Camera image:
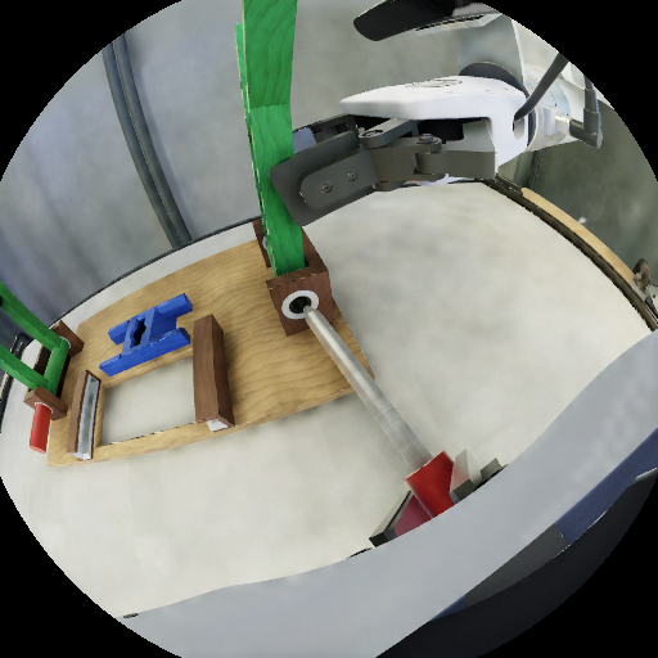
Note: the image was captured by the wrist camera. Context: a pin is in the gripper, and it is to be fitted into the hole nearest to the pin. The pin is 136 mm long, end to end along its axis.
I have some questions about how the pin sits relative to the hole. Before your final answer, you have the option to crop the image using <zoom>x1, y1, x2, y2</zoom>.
<zoom>250, 260, 380, 390</zoom>
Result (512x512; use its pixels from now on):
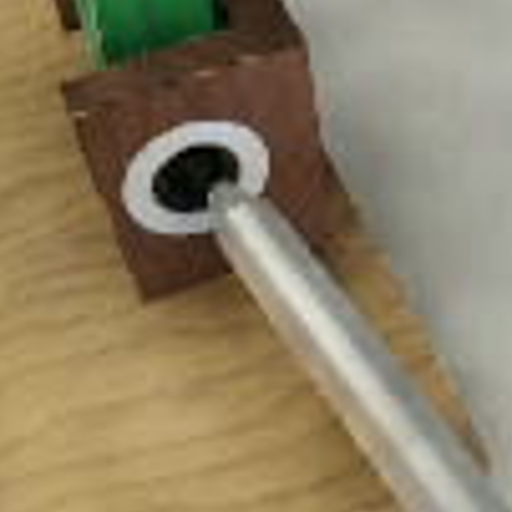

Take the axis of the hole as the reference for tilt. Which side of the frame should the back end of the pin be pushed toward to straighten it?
Left

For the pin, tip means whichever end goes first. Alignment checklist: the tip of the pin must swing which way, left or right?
right

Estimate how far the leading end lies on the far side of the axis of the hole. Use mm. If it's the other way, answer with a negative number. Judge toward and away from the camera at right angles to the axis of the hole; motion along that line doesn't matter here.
1.1
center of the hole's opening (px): [196, 179]
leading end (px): [220, 191]
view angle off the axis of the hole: 45 degrees
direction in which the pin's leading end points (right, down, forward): [-0.50, -0.64, 0.58]
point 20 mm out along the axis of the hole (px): [238, 284]
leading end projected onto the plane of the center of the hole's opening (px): [214, 177]
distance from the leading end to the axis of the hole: 2.7 mm
